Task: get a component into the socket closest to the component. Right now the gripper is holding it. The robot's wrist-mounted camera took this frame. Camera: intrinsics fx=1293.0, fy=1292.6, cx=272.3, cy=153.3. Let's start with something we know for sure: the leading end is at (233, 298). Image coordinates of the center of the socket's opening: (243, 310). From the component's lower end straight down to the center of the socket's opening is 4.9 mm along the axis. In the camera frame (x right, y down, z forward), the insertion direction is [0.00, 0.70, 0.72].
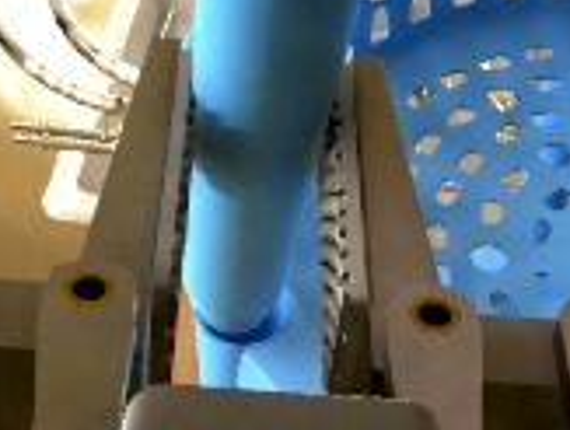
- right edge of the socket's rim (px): (285, 308)
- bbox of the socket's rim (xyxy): [202, 277, 285, 344]
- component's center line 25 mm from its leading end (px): (238, 264)
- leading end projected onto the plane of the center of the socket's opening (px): (234, 311)
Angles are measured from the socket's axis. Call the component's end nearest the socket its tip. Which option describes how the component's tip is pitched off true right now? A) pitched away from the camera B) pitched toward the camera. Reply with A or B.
A
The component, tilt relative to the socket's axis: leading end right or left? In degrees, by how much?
3° left
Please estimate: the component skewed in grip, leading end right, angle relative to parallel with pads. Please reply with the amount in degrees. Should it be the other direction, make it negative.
0
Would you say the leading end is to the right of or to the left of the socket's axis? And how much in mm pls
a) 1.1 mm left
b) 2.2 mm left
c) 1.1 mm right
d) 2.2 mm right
b
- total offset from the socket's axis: 2.3 mm
